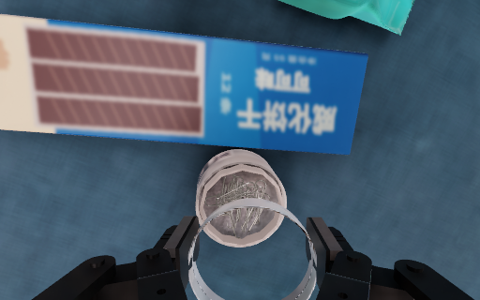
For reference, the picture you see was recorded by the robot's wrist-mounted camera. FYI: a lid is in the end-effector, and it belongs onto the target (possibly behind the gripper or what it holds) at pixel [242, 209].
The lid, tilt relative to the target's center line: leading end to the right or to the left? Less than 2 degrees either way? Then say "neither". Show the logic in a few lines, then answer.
Leading end at (251, 253)
10 mm back along its center line: (251, 264)
If it were straight, that would be at (255, 266)
The difference has a component of 2.6 px to the left
At about 2.18 px/mm, that's 2.6 / 2.18 = 1.2 mm
Its tail end leans asin(1.2 / 10) = 7° that way, so its leading end points to the right
=> Right

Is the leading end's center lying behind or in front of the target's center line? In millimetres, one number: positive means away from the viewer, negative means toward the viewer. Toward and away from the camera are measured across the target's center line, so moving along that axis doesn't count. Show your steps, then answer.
Leading end at (251, 253), target at (242, 209)
Gap along the axis ≈ 33.1 mm
Pushed straight on, it lands at (243, 222)
Its miss has a component of 13.0 px away from the viewer
Scale that way ≈ 1.52 px/mm
Offset = 13.0 / 1.52 = 8.6 mm
=> 8.6

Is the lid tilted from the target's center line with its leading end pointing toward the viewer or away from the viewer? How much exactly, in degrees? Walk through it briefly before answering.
If it were straight, the lid would be seen about 34° from end-on
It's seen about 28° from end-on
Its tail end leans 34 - 28 = 6° toward the viewer, so its leading end points away from the viewer
=> Away, 6 degrees

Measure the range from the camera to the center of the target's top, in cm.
17.5 cm

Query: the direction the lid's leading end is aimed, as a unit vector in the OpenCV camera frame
[0.04, -0.15, 0.99]
